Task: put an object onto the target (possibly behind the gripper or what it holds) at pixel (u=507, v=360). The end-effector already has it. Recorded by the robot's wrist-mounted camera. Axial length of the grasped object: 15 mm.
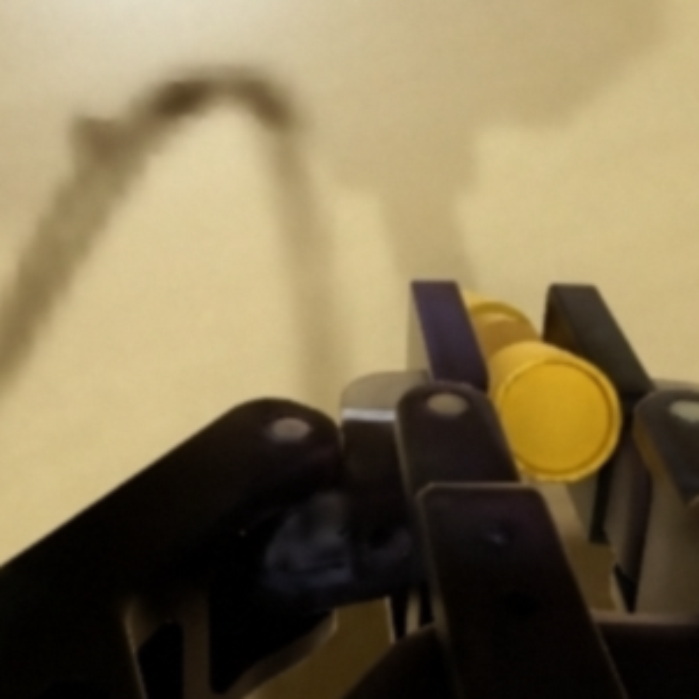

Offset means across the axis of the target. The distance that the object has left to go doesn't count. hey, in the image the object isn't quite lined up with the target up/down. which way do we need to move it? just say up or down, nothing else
up
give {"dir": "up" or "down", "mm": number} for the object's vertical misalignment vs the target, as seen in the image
{"dir": "down", "mm": 4.1}
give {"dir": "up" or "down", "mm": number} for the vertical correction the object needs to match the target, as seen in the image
{"dir": "up", "mm": 4.1}
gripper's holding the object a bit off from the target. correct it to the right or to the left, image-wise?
to the left
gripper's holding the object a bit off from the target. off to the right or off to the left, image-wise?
to the right
